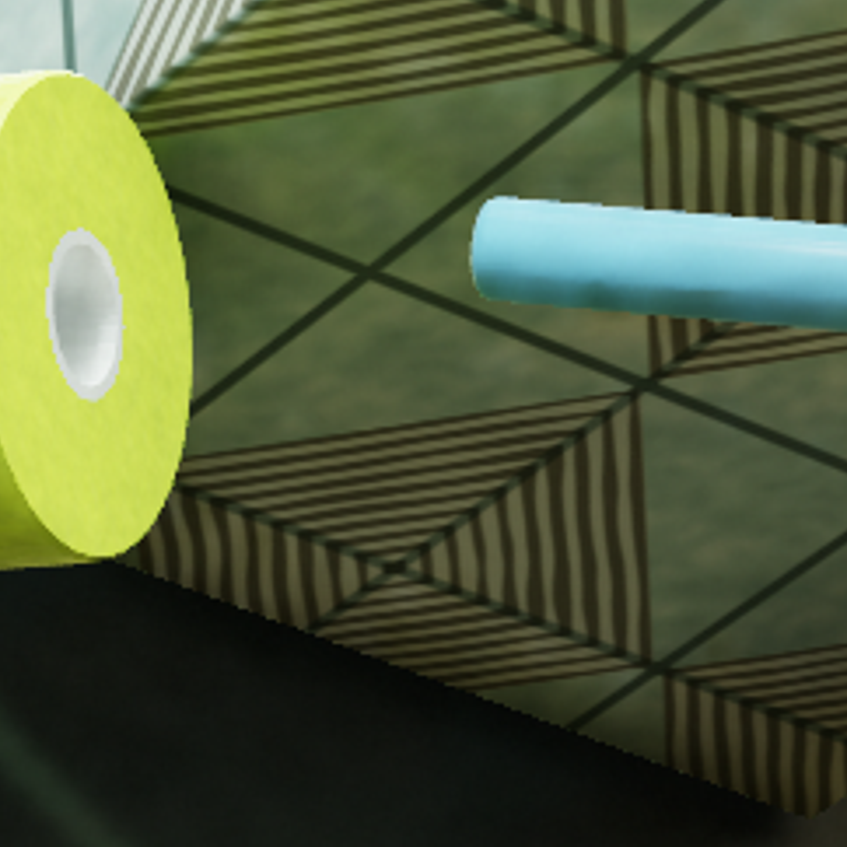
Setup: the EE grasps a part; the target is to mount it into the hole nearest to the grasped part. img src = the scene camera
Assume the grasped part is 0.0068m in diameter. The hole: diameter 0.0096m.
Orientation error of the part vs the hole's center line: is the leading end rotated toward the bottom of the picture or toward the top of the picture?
up

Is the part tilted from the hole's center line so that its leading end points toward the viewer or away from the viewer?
toward

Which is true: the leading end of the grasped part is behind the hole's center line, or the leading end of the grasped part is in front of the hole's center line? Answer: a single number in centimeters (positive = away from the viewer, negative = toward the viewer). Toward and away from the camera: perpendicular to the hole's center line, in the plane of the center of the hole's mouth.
0.2

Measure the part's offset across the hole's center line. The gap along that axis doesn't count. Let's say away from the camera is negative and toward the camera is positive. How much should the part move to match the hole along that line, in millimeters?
+2 mm
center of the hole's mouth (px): (85, 314)
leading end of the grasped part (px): (479, 247)
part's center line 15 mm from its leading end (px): (703, 266)
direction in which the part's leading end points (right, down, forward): [-0.94, -0.07, 0.32]
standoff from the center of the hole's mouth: 2.8 cm
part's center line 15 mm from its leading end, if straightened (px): (692, 227)
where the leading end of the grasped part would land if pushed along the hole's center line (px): (97, 283)
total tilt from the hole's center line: 13.3°
